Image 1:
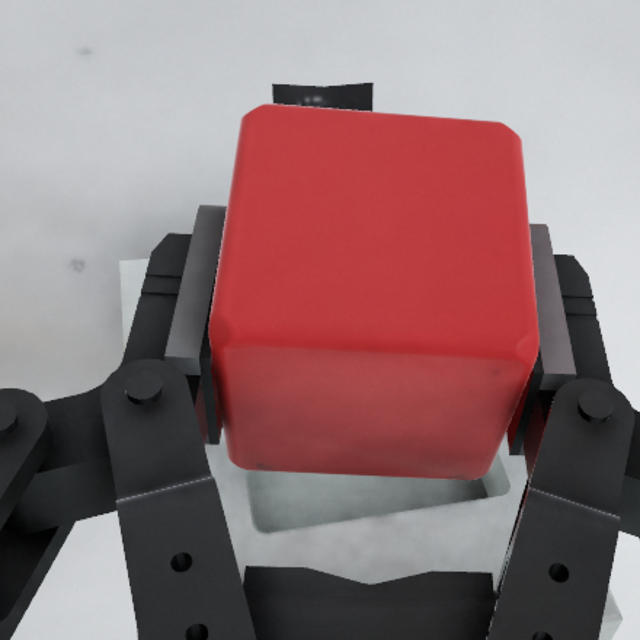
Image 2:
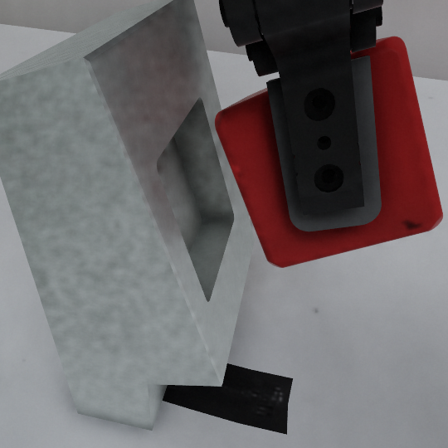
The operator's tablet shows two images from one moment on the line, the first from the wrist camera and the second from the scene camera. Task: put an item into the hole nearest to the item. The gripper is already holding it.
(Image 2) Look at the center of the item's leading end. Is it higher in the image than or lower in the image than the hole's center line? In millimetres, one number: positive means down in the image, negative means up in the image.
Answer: -4
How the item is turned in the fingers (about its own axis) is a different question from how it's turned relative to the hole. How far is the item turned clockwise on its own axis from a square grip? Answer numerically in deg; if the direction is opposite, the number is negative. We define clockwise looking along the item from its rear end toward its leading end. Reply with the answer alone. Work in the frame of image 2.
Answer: 0
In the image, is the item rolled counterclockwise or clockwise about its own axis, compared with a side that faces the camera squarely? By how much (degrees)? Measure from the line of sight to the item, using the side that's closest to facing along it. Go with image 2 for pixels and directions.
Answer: counterclockwise, 11°
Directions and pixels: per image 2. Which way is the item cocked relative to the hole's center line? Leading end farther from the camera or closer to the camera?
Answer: farther
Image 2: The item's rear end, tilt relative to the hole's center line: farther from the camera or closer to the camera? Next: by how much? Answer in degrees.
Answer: closer, 2°
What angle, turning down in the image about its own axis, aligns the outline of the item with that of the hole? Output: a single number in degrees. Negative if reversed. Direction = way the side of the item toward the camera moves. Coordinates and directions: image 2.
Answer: 13
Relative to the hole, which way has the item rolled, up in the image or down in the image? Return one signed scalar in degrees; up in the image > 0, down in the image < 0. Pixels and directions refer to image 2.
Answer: 13
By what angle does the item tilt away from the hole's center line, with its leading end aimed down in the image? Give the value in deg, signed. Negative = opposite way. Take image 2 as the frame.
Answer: 11
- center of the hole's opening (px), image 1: (361, 410)
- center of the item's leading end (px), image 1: (363, 367)
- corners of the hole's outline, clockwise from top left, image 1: (224, 335), (444, 312), (514, 493), (254, 535)
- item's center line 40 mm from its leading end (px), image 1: (377, 243)
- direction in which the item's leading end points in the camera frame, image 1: [-0.10, 0.56, 0.82]
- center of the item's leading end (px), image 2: (255, 177)
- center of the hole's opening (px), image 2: (204, 197)
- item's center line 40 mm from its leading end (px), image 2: (383, 132)
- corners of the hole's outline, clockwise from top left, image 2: (200, 94), (234, 217), (208, 305), (154, 163)
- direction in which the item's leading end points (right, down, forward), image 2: [-0.88, 0.24, 0.40]
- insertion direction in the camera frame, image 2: [-0.94, 0.07, 0.34]
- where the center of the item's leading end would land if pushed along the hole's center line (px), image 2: (202, 185)
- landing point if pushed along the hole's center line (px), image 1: (357, 425)
